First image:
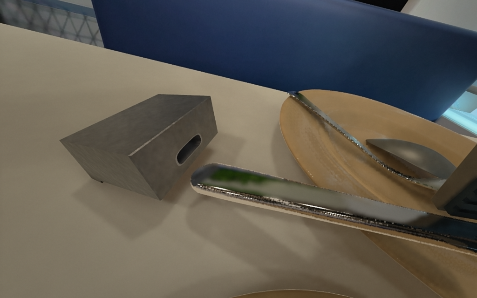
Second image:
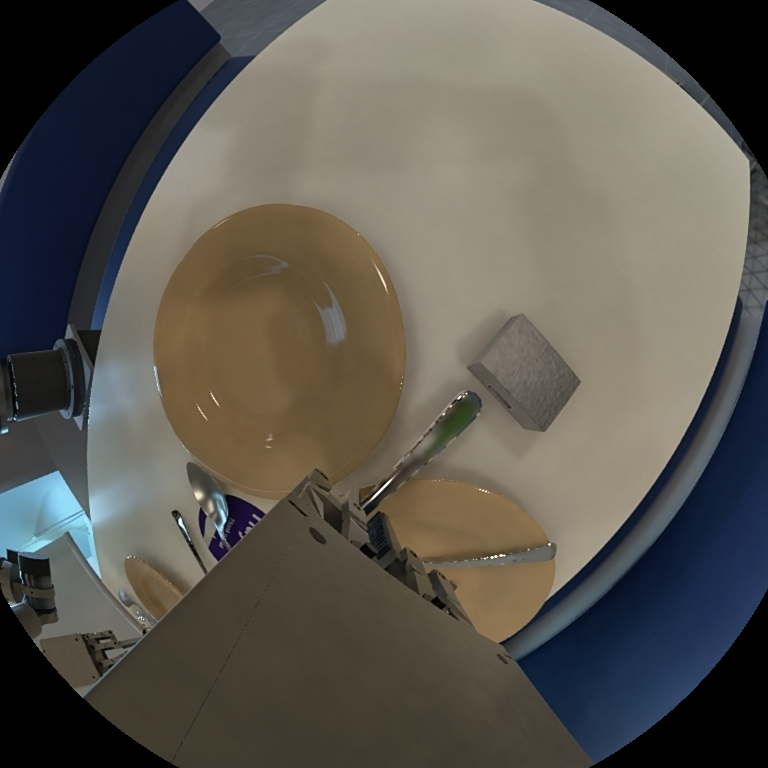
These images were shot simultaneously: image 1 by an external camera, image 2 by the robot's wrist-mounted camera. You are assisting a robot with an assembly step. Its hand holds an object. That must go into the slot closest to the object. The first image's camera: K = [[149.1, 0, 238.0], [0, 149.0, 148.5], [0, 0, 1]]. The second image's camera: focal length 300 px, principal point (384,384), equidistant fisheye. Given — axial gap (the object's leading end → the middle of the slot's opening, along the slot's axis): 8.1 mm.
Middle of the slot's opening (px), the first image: (190,148)
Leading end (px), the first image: (195,173)
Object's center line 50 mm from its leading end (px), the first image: (306,199)
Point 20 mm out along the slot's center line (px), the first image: (224,153)
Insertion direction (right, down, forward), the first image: [-0.94, -0.14, 0.32]
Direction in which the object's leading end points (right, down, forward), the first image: [-0.93, -0.15, 0.33]
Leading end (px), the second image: (477,395)
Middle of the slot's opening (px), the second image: (499,397)
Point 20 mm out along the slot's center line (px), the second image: (478,421)
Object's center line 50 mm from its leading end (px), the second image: (420,454)
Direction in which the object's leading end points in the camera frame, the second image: [0.71, -0.70, 0.07]
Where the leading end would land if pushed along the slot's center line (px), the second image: (485,386)
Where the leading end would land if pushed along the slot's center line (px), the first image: (182,170)
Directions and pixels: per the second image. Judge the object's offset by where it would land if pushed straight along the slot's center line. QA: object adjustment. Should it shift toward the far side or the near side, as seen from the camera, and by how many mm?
Near side, 3.8 mm
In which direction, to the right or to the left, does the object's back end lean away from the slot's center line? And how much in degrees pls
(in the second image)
Left, 1°
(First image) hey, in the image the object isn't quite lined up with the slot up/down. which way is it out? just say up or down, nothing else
down
